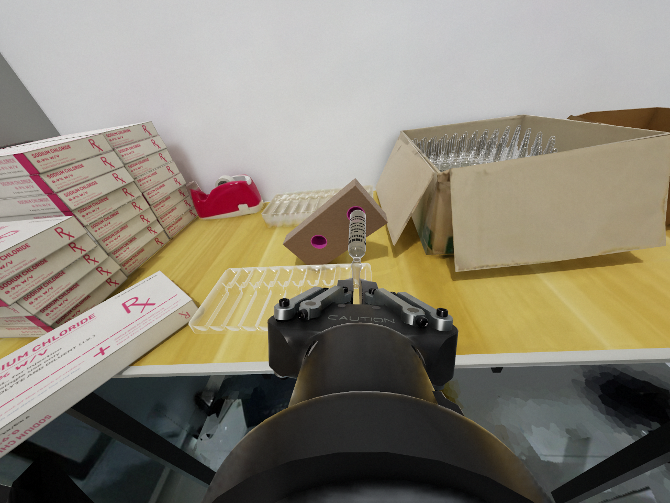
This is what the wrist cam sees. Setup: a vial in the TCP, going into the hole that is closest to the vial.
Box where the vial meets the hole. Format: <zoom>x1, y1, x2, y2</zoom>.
<zoom>310, 170, 410, 270</zoom>
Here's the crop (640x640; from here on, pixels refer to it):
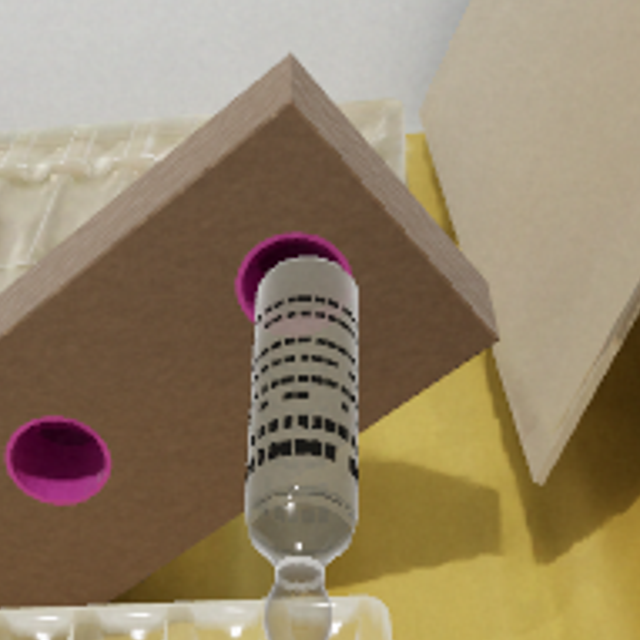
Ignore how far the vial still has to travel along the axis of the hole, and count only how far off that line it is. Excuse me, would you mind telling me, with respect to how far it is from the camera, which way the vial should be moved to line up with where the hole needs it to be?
Farther from the camera
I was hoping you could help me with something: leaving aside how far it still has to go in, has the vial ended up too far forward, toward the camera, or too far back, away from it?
forward
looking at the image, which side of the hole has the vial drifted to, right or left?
right
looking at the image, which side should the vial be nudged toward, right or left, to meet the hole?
left
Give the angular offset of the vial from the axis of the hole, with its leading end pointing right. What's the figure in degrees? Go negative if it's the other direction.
+2
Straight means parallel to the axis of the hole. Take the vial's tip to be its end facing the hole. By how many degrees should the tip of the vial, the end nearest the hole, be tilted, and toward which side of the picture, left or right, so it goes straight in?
2° to the left
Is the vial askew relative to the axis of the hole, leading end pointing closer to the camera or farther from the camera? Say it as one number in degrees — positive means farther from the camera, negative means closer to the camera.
-17
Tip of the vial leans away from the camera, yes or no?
No
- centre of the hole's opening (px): (294, 286)
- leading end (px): (307, 289)
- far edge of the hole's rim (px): (294, 332)
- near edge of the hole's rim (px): (293, 238)
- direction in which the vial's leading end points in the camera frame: [0.08, -0.80, 0.60]
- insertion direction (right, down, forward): [0.07, -0.59, 0.80]
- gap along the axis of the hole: 4.9 mm
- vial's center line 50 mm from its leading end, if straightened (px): (309, 446)
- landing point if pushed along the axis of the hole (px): (307, 276)
